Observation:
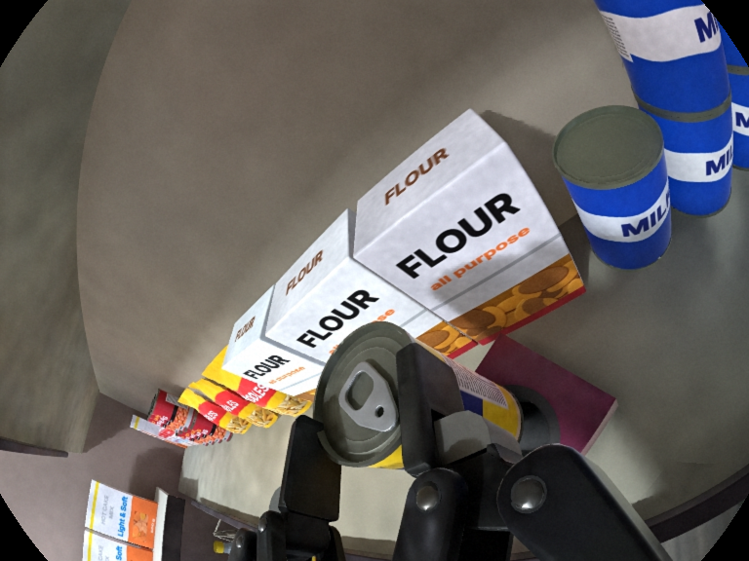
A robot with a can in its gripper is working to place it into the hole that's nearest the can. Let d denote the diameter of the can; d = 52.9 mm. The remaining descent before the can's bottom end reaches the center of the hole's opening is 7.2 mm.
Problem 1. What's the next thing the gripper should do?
Move the can 5.9 mm toward the bottom of the picture and 13.0 mm toward the viewer. Then push it straight in.
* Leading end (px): (479, 427)
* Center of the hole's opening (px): (502, 441)
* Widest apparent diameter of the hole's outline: 95 px
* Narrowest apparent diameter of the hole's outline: 84 px
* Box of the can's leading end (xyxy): [440, 382, 523, 472]
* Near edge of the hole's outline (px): (547, 448)
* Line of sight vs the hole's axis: 23.5°
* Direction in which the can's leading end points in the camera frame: [0.70, 0.48, 0.52]
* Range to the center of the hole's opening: 17.7 cm
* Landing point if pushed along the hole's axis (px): (485, 428)
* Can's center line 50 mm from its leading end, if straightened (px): (427, 414)
